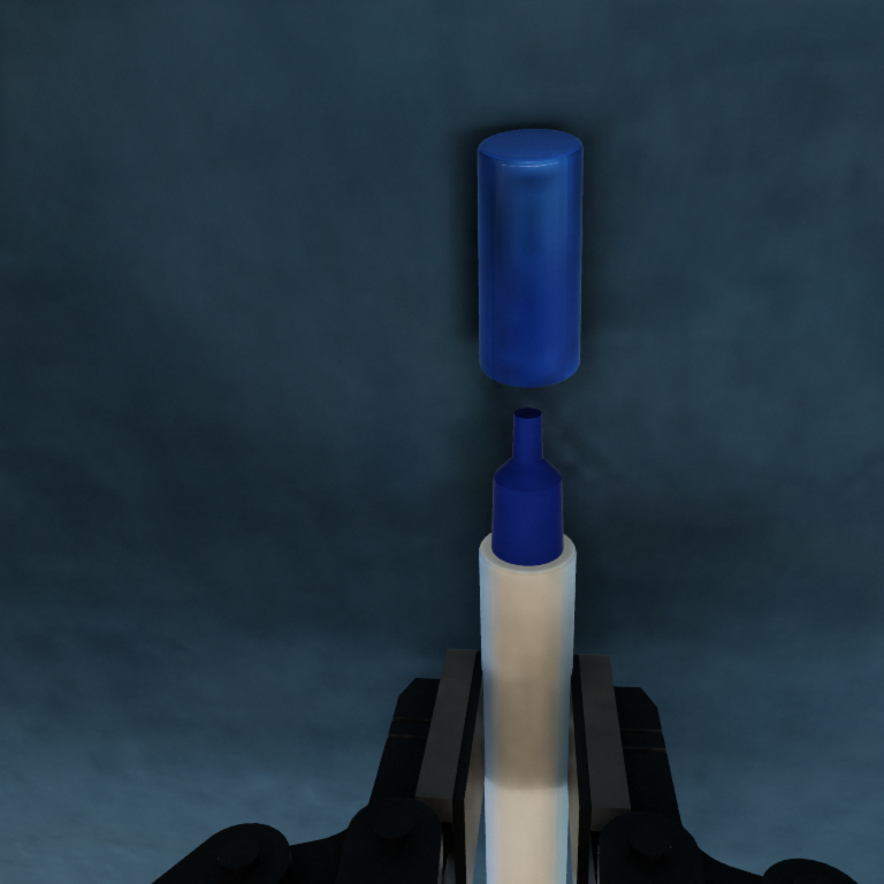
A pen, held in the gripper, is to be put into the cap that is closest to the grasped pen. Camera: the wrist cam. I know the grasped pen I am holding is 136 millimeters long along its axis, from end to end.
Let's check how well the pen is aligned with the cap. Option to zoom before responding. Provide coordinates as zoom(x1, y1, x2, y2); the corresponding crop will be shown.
zoom(370, 270, 690, 590)
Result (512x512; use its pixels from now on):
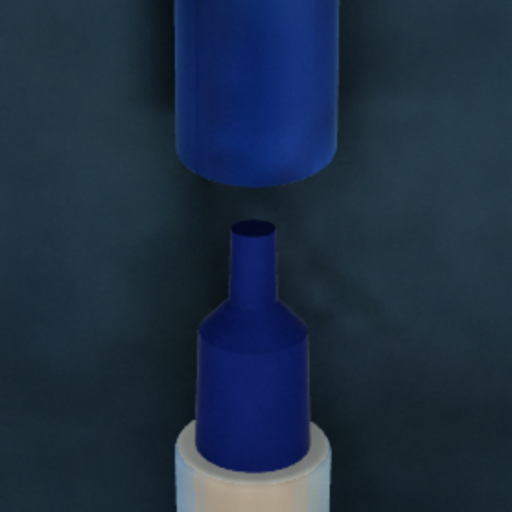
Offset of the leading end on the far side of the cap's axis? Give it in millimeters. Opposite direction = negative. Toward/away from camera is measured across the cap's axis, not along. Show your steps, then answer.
Leading end at (253, 228), cap at (255, 145)
Gap along the axis ≈ 6.1 mm
Pushed straight in, it lands at (253, 169)
Its miss has a component of 24.6 px closer to the camera
Scale that way ≈ 5.93 px/mm
Offset = 24.6 / 5.93 = 4.1 mm
=> -4.1
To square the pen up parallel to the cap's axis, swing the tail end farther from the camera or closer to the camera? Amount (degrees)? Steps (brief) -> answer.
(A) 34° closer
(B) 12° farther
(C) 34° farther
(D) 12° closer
Leading end at (253, 228)
20 mm back along its center line: (252, 423)
If it were straight, that would be at (253, 399)
The difference has a component of 27.5 px closer to the camera
At about 6.94 px/mm, that's 27.5 / 6.94 = 4.0 mm
Its tail end leans asin(4.0 / 20) = 12° that way, so its leading end points farther from the camera
=> B
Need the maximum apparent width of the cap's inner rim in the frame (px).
148 px
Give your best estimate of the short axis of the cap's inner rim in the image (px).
76 px
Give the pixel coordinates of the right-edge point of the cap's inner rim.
(331, 144)
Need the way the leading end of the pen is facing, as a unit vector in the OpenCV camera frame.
[-0.04, -0.91, -0.41]
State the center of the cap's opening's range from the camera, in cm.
12.5 cm
